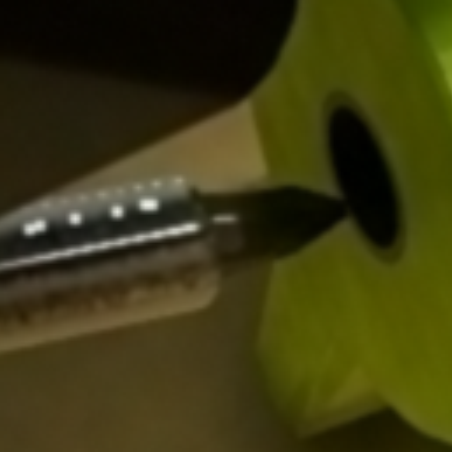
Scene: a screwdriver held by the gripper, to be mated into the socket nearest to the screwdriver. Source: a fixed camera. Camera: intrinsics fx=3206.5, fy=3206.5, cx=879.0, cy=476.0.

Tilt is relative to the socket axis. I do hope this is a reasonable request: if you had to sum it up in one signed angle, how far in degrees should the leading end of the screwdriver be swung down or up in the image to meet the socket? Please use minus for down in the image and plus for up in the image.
+6°
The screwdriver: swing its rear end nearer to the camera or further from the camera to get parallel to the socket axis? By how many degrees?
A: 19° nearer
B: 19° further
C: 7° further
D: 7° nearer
C
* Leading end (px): (345, 209)
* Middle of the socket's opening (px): (363, 177)
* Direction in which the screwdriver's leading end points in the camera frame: [0.80, -0.23, 0.56]
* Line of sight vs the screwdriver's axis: 64°
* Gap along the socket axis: 2 mm
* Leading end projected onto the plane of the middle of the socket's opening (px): (365, 202)
